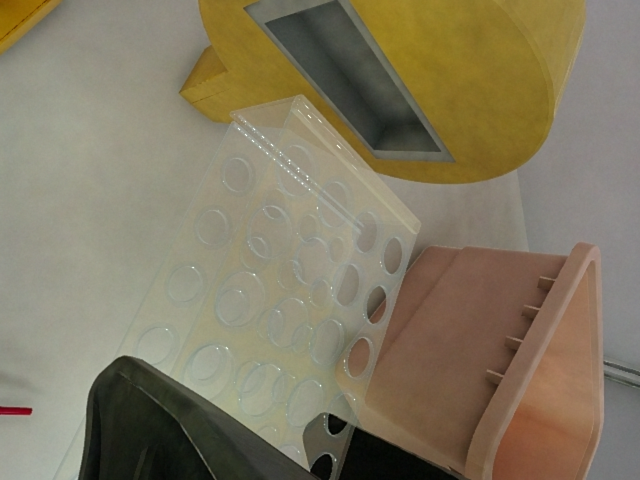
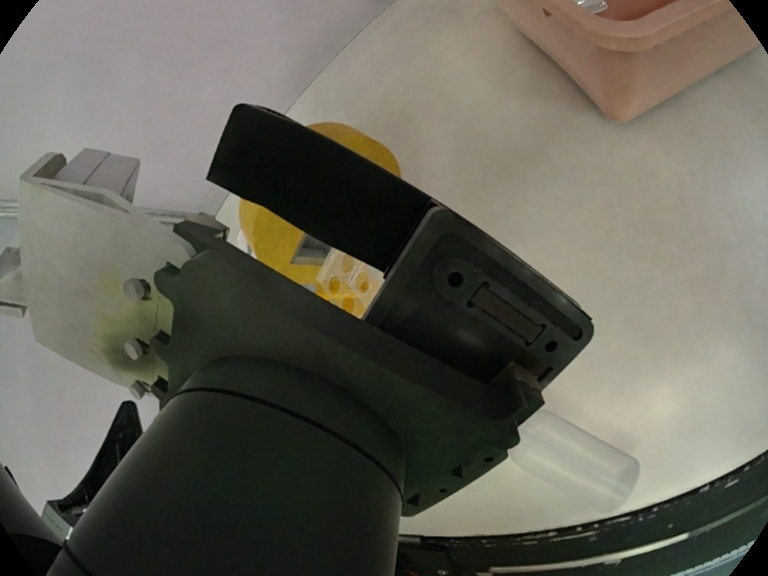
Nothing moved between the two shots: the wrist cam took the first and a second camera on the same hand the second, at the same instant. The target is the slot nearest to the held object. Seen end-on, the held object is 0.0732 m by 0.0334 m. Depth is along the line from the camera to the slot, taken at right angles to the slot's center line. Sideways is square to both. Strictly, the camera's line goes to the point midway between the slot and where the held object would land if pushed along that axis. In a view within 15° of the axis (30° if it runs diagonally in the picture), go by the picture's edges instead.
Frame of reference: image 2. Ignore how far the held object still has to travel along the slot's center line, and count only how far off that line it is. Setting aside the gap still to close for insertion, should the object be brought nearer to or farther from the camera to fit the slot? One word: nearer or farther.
farther
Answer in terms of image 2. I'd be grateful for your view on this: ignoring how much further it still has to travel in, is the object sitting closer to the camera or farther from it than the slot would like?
closer
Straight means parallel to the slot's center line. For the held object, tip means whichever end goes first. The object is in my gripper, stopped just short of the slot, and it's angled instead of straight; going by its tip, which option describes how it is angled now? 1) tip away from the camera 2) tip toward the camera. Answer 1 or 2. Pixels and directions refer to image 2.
1
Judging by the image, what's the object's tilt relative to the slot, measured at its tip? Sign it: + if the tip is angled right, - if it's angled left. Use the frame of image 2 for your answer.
2.9°
